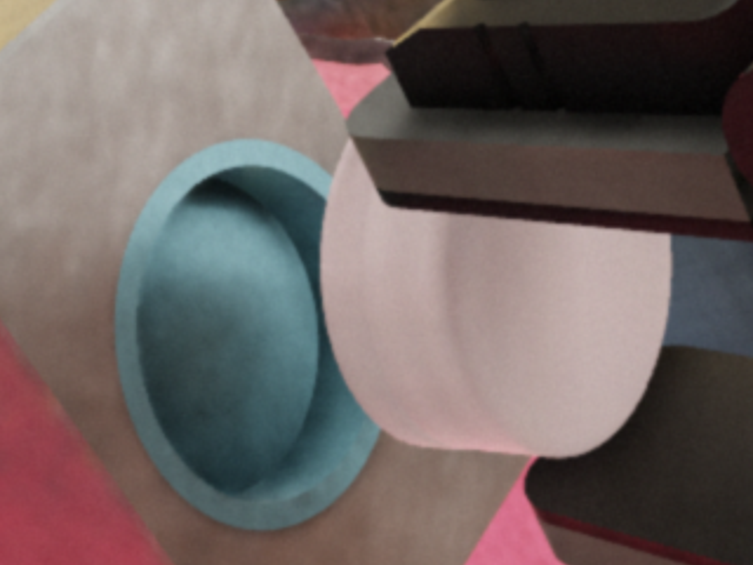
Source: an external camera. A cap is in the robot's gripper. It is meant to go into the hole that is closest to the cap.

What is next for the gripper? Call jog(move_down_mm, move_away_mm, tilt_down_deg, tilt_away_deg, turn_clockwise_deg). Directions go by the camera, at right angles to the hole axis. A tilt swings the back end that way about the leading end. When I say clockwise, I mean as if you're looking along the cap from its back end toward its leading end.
jog(5.2, 4.0, -6, -4, 0)
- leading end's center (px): (436, 261)
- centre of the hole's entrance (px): (265, 331)
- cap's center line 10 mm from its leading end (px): (531, 263)
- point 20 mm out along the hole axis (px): (415, 320)
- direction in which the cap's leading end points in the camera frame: [-0.74, 0.02, 0.67]
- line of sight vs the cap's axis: 54°
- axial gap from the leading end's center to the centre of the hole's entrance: 26.6 mm
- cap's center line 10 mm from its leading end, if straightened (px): (527, 252)
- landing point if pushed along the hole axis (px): (232, 283)
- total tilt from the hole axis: 7°
